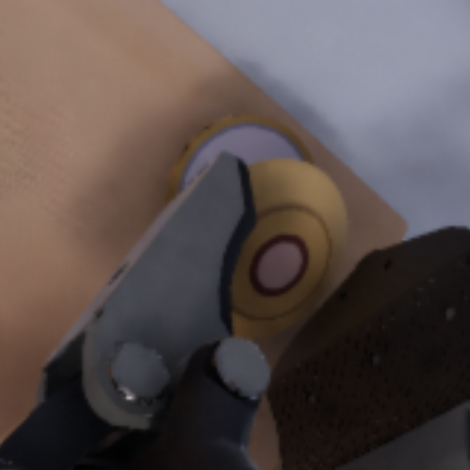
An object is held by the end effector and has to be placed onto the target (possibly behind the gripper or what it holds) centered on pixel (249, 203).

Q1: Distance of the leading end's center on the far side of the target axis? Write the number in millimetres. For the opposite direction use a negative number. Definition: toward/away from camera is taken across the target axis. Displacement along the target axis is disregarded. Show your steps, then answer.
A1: Leading end at (264, 253), target at (249, 203)
Gap along the axis ≈ 19.9 mm
Pushed straight on, it lands at (213, 240)
Its miss has a component of 27.6 px closer to the camera
Scale that way ≈ 4.04 px/mm
Offset = 27.6 / 4.04 = 6.8 mm
Final answer: -6.8
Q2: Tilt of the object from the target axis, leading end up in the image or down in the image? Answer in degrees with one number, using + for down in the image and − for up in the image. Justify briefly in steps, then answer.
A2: Leading end at (264, 253)
10 mm back along its center line: (292, 276)
If it were straight, that would be at (294, 260)
The difference has a component of 15.8 px down in the image
At about 5.56 px/mm, that's 15.8 / 5.56 = 2.8 mm
Its tail end leans asin(2.8 / 10) = 16° that way, so its leading end points up in the image
Final answer: -16
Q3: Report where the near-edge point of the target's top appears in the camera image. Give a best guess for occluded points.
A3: (171, 186)
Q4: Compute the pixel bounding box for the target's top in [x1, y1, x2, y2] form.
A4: [169, 115, 320, 291]
